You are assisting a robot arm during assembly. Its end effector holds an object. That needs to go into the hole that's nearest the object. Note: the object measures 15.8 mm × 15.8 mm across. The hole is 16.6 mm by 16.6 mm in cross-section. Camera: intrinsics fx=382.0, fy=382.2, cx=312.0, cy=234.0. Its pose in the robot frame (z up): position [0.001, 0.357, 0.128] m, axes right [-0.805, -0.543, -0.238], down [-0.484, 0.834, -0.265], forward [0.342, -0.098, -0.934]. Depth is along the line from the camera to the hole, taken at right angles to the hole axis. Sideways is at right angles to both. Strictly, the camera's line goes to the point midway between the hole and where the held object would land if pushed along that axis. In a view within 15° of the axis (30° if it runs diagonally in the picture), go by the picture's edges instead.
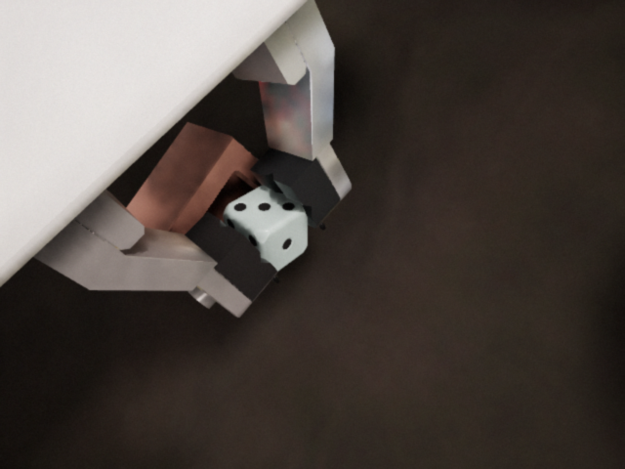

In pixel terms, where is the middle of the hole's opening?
(239, 209)
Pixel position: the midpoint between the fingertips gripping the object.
(283, 242)
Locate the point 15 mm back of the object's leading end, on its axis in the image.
(285, 243)
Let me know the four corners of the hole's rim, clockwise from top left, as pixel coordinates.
(236, 168), (274, 199), (243, 246), (200, 220)
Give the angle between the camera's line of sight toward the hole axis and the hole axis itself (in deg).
35°
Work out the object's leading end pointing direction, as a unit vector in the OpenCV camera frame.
[-0.72, -0.47, 0.50]
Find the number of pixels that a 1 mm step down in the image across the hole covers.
3.6
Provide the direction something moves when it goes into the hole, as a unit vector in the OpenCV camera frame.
[-0.64, -0.34, 0.69]
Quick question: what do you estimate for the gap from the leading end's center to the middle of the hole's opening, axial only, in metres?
0.0050 m
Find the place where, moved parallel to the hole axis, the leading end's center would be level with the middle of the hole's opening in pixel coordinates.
(238, 210)
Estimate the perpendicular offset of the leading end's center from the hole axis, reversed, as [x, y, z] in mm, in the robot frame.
[-0.1, -0.6, -0.2]
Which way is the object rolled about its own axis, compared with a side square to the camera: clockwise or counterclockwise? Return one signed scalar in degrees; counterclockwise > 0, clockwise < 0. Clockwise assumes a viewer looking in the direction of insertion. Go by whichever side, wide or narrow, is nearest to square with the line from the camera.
-34
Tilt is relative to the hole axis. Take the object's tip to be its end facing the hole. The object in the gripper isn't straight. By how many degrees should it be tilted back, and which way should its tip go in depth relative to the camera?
14°, tip away from the camera
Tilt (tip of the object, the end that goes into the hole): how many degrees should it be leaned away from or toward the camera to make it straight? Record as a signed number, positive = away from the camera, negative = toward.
14°
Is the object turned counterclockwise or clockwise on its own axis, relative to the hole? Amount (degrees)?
clockwise, 33°
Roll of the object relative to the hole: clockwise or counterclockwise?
clockwise
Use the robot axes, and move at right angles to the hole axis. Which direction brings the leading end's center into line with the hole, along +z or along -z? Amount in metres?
-z, 0.0002 m
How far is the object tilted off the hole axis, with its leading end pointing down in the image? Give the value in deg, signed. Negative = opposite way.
-4
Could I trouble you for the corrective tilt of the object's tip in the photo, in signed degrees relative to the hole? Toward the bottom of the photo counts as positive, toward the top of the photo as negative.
+4°
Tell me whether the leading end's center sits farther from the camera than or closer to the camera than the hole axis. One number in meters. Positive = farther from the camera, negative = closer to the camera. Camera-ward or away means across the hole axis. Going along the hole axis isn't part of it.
-0.0002
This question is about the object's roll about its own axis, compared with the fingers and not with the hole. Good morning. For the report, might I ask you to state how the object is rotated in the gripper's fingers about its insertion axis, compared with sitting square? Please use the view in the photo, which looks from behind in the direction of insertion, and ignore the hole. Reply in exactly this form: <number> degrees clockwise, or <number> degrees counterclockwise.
23 degrees clockwise
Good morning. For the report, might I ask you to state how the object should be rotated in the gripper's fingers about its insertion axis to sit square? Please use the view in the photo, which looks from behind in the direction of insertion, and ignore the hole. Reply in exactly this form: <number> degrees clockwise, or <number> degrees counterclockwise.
23 degrees counterclockwise
